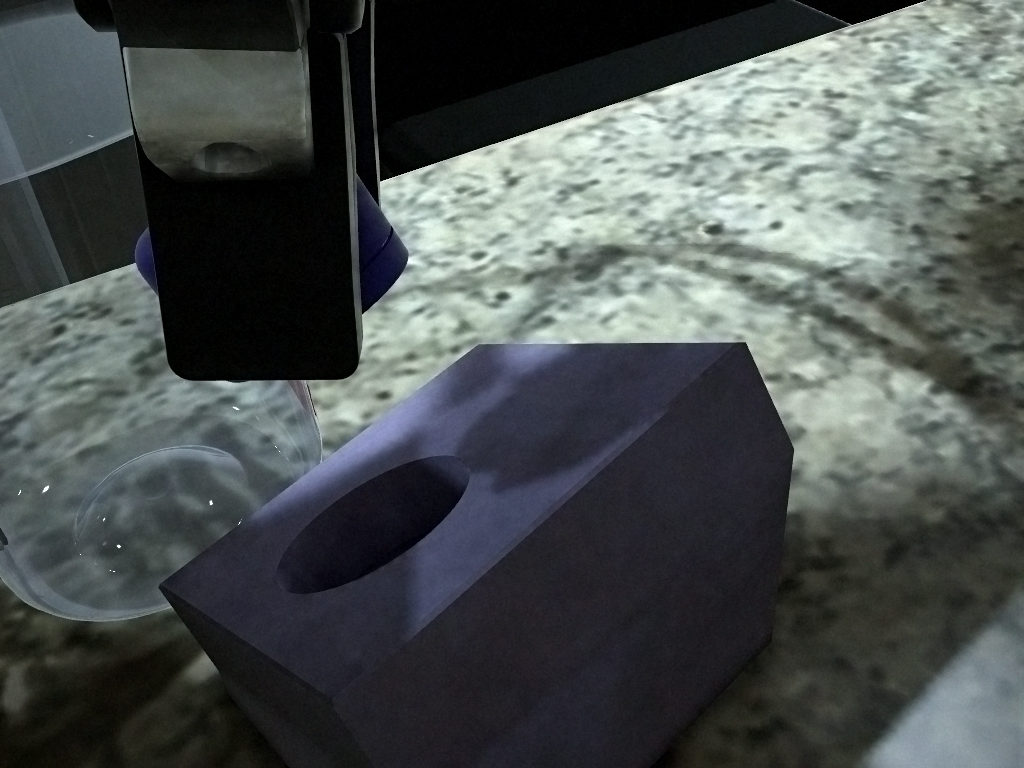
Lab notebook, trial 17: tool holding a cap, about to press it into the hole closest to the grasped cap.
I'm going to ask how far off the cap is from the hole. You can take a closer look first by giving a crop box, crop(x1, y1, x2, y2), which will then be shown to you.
crop(120, 178, 710, 768)
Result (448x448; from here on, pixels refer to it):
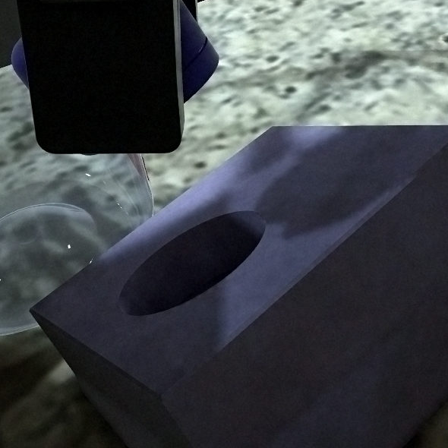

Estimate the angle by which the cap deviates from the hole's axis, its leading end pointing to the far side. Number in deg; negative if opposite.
+3.0

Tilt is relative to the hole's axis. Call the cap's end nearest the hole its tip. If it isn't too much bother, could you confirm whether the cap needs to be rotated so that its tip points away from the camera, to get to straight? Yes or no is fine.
No

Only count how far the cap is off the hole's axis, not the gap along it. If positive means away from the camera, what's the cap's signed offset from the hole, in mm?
-6.9 mm

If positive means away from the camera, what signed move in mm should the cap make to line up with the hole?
+6.9 mm

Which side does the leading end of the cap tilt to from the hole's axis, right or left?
right

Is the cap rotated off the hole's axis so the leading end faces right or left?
right
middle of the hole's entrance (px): (191, 259)
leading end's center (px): (149, 102)
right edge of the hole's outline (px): (262, 215)
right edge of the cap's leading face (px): (217, 54)
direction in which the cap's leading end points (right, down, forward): [0.51, 0.77, 0.38]
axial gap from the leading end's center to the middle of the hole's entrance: 31.6 mm
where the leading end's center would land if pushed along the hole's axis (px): (236, 248)
